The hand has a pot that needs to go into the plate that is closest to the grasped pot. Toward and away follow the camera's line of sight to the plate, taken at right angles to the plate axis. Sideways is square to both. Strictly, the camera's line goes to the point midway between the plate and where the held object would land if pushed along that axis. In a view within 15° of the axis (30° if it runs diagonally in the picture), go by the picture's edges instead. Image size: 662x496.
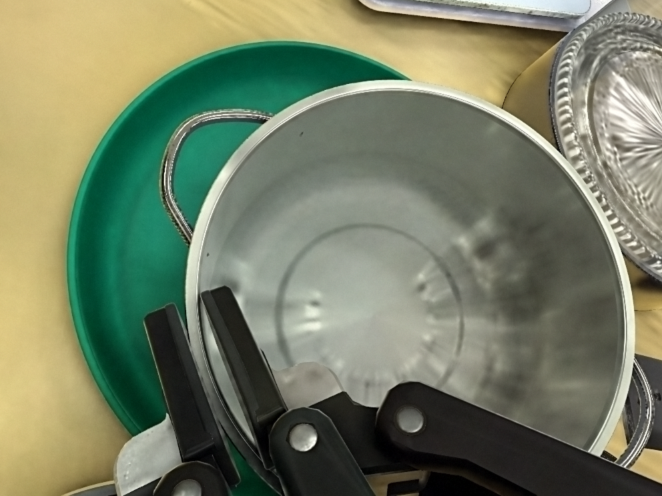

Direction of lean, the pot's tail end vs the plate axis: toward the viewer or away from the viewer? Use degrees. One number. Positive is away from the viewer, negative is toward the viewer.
-9
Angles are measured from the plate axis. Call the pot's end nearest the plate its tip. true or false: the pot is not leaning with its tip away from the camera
false
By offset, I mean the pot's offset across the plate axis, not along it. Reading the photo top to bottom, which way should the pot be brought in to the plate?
Toward the top
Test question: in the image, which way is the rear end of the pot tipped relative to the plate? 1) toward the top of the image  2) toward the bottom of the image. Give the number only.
1
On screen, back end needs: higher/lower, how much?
Lower, 4°
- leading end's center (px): (372,315)
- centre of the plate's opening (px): (341,252)
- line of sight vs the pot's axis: 18°
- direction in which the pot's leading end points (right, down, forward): [-0.21, 0.29, 0.94]
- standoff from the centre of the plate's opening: 8 mm
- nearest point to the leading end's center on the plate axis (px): (349,246)
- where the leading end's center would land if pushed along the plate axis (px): (363,319)
